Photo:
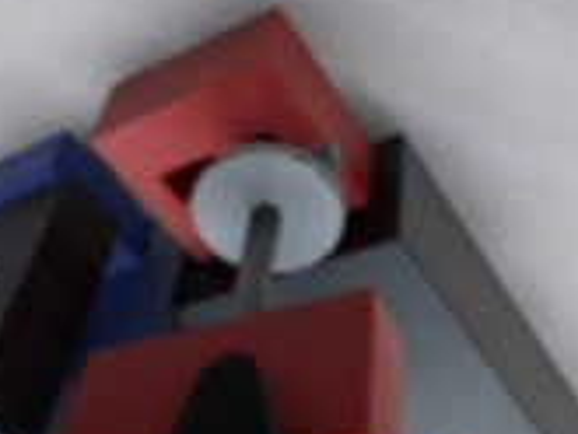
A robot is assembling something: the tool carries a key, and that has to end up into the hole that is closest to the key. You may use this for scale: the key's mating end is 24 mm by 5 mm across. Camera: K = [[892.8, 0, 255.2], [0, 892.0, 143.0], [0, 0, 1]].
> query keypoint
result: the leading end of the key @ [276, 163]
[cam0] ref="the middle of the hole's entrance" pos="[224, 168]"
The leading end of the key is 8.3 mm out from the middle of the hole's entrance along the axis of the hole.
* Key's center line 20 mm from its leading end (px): [262, 235]
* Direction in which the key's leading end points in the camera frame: [0.14, -0.56, 0.82]
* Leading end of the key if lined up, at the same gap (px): [217, 197]
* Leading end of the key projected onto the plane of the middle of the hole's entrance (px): [282, 134]

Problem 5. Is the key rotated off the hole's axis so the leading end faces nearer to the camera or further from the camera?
Further

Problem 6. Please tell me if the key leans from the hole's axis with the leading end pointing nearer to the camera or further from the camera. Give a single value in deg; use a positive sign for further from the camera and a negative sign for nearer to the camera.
6

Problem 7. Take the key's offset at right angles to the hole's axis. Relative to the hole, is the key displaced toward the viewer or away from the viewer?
Toward the viewer

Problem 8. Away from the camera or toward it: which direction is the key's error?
Toward the camera.

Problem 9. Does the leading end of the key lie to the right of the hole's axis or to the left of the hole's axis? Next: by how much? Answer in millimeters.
Right, 9.3 mm

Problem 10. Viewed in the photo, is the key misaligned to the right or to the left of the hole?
Right

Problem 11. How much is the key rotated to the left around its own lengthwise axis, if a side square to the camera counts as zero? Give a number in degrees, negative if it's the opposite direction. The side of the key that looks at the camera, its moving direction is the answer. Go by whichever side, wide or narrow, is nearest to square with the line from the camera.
33

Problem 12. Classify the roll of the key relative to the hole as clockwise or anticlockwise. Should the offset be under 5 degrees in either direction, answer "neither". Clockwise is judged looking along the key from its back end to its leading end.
Clockwise

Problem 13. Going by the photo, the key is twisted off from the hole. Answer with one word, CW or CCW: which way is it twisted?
CW
